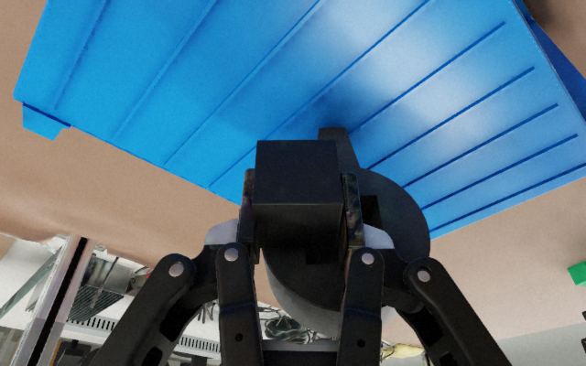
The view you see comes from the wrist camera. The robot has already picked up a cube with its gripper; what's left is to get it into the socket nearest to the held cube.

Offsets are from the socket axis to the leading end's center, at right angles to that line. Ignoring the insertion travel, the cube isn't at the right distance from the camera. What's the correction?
Bring it closer to the camera.

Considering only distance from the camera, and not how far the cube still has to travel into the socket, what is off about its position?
It is too far from the camera

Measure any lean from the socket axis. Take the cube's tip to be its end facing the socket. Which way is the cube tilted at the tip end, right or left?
Left

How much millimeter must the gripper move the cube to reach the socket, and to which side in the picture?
22.7 mm to the right
